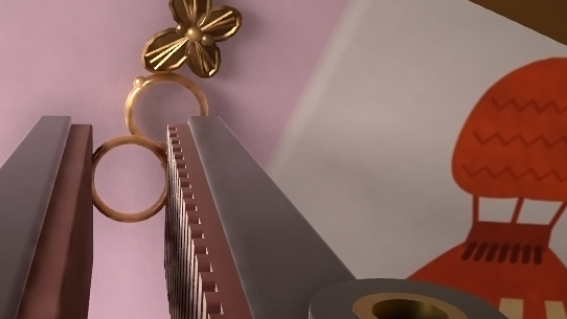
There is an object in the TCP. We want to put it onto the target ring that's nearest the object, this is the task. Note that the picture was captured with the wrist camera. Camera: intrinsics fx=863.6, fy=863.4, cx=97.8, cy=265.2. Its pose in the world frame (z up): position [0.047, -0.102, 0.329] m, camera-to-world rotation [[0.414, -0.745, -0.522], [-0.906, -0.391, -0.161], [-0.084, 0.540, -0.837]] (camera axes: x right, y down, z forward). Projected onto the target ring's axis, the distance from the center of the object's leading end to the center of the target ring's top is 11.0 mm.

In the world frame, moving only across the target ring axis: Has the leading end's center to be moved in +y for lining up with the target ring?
no
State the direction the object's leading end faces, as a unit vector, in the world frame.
[-0.27, -0.06, -0.96]
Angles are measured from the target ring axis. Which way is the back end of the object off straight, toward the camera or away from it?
Toward the camera, by 15.7°.
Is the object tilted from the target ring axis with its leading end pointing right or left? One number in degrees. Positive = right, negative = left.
-2.5
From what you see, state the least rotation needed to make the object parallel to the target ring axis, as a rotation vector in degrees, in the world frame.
[4, -16, 0]
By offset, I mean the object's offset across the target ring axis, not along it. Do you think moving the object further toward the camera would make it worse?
No
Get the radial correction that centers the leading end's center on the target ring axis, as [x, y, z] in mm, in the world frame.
[6.4, -1.7, 0.0]
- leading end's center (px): (131, 176)
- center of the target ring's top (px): (164, 114)
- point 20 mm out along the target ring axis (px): (161, 174)
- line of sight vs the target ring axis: 22.8°
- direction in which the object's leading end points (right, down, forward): [0.03, -0.30, 0.95]
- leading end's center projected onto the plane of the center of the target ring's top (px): (135, 144)
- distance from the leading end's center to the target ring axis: 6.6 mm
